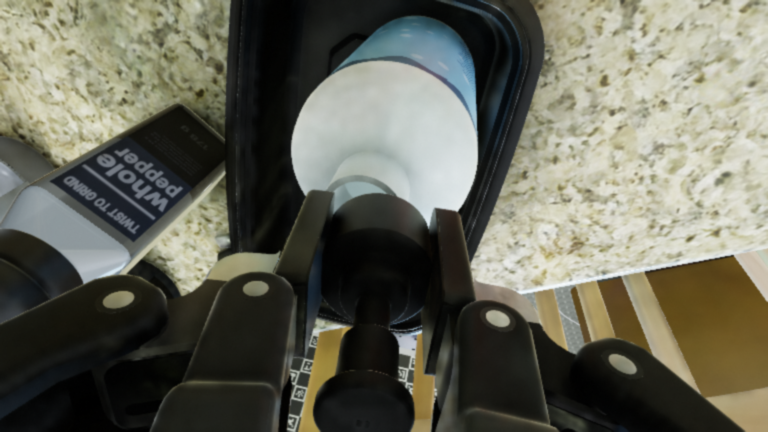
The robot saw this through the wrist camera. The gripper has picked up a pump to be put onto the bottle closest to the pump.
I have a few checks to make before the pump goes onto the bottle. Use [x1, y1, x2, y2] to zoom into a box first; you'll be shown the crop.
[140, 72, 500, 432]
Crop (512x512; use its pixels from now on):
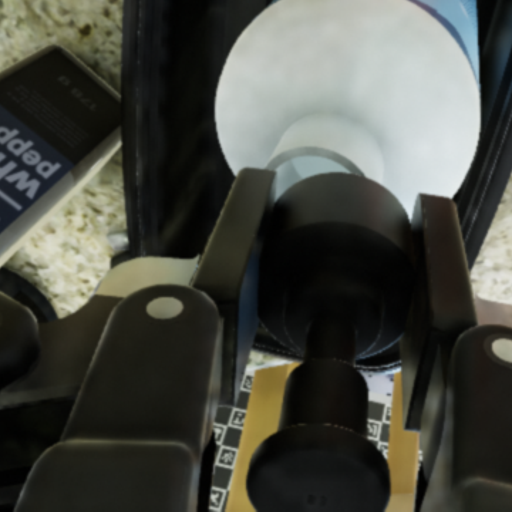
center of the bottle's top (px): (315, 199)
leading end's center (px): (339, 236)
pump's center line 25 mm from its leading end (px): (332, 320)
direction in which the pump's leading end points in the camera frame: [0.03, -0.46, 0.89]
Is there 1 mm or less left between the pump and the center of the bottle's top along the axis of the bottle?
no
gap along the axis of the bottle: 9 mm
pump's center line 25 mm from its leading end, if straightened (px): (309, 331)
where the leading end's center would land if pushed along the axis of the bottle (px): (347, 211)
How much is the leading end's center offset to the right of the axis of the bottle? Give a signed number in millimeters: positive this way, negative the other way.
+7
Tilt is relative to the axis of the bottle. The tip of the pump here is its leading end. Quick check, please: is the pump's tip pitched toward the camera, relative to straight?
No
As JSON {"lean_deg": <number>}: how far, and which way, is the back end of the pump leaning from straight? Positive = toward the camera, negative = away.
{"lean_deg": 8}
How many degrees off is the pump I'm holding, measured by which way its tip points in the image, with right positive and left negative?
-6°
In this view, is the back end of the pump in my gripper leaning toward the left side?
No
